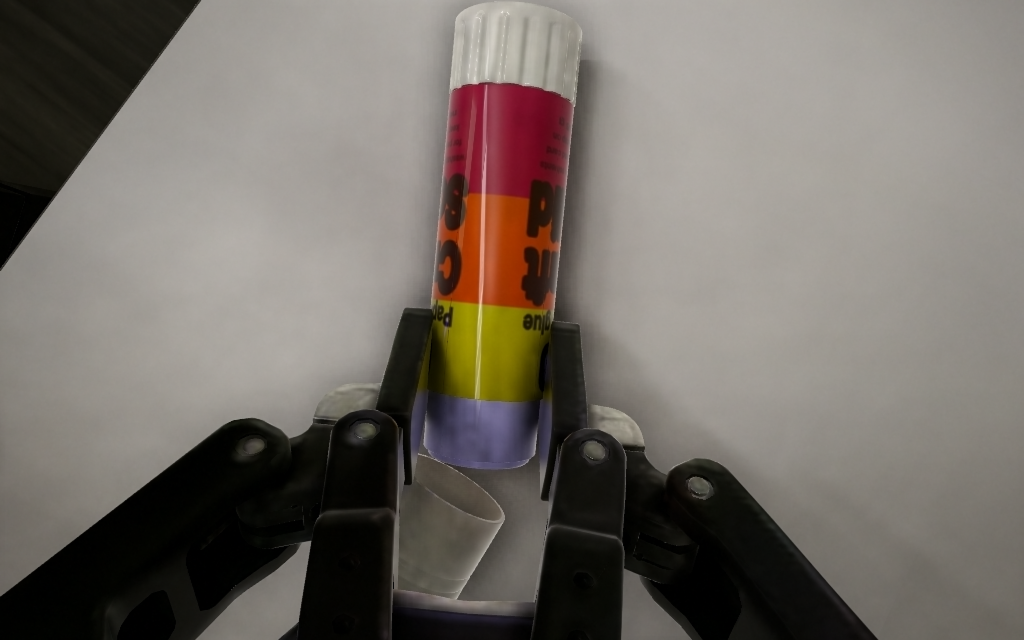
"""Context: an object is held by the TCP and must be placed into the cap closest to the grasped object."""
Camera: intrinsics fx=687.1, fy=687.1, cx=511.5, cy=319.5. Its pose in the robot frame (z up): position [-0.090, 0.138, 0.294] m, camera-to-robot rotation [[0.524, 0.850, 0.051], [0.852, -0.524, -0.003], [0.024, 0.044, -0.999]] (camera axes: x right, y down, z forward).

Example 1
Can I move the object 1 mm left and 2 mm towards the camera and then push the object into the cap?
Not yet. Tilt the object's back end 26° right and 3° away from the camera, pivoting on its leading end. Then make that move, and slide it straight in.

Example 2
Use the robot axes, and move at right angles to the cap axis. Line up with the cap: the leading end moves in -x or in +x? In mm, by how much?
1 mm -x

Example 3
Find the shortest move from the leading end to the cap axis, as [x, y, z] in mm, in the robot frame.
[-1.4, -0.7, 1.6]

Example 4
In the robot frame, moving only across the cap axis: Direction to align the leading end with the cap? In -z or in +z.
+z

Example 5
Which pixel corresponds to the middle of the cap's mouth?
[453, 486]

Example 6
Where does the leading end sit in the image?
[478, 456]

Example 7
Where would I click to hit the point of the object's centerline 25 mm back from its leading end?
[488, 353]

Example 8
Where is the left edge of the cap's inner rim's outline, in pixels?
[405, 455]

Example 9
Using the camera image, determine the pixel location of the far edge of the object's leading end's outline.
[484, 445]

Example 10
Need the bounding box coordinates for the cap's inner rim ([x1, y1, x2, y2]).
[404, 454, 501, 520]

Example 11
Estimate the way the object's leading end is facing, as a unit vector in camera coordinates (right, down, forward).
[-0.09, 0.99, 0.04]

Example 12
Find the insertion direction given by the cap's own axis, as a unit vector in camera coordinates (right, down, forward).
[-0.52, 0.85, 0.02]

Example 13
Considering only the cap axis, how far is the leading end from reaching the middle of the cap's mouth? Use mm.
9 mm

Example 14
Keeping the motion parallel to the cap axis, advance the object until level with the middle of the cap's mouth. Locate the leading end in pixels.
[459, 487]
